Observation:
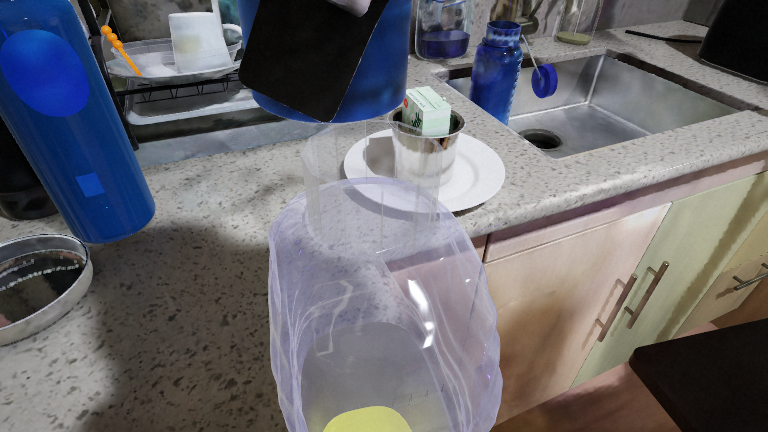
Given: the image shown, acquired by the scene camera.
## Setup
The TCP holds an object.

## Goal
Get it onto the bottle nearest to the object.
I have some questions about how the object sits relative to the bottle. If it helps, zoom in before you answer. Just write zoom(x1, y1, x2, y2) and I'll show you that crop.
zoom(220, 20, 560, 360)
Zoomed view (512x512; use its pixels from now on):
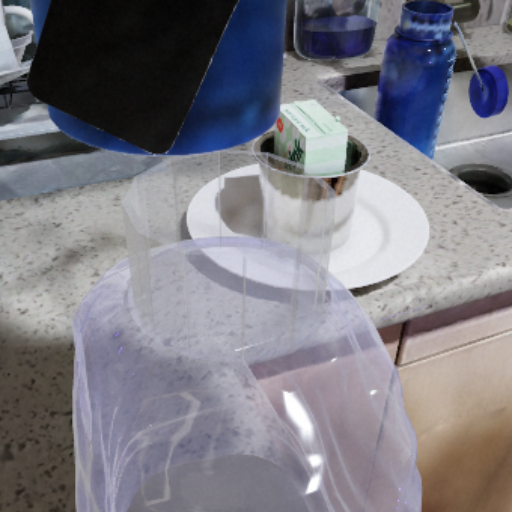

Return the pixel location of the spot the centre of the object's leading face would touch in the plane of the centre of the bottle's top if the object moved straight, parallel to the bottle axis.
[169, 146]

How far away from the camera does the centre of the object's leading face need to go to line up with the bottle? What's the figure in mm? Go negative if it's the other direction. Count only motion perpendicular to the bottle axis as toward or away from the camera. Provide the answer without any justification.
-19.3

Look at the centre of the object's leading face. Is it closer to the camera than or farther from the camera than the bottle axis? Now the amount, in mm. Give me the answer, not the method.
Farther, 19.3 mm

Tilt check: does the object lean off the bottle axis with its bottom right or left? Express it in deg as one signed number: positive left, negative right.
0.7

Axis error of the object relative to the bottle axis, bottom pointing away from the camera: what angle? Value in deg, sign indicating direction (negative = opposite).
-1.3

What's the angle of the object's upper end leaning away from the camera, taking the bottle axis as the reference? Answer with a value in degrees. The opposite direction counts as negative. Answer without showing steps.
1.3

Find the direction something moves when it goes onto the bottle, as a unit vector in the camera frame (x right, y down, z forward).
[-0.02, 0.78, 0.63]

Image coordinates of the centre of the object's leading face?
[166, 111]

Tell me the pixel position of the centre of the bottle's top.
[230, 196]
